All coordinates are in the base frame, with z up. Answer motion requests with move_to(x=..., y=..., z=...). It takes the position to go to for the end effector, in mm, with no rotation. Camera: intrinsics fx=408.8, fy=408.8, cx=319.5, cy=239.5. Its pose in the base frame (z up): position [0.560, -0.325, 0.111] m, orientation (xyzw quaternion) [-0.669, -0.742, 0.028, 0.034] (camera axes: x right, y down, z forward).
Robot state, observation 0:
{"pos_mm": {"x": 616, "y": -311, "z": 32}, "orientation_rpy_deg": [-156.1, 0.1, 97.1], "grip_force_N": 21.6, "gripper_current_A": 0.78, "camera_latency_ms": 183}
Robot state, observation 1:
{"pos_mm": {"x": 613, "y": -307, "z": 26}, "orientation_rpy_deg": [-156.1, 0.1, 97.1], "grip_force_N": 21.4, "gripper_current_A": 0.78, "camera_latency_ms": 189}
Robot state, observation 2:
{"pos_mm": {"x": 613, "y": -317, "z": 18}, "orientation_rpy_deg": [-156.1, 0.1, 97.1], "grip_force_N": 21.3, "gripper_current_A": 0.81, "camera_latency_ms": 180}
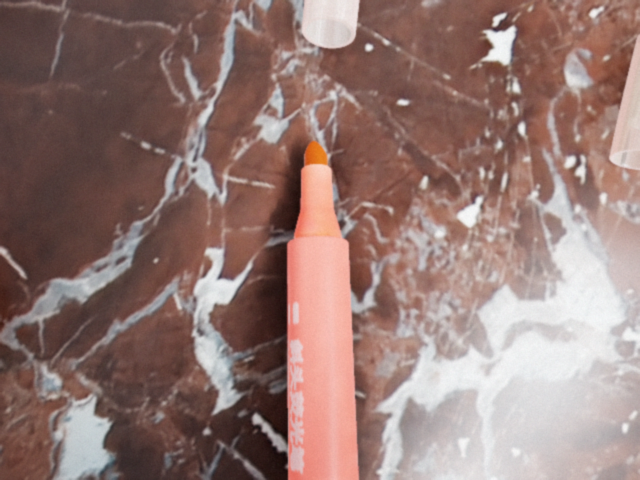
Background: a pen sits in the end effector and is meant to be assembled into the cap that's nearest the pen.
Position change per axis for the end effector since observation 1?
{"x": 0, "y": -10, "z": -8}

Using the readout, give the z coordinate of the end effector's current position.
18 mm

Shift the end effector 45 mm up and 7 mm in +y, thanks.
move_to(x=613, y=-310, z=63)

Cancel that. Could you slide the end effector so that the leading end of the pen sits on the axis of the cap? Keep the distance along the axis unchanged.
move_to(x=613, y=-317, z=18)

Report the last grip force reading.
21.3 N
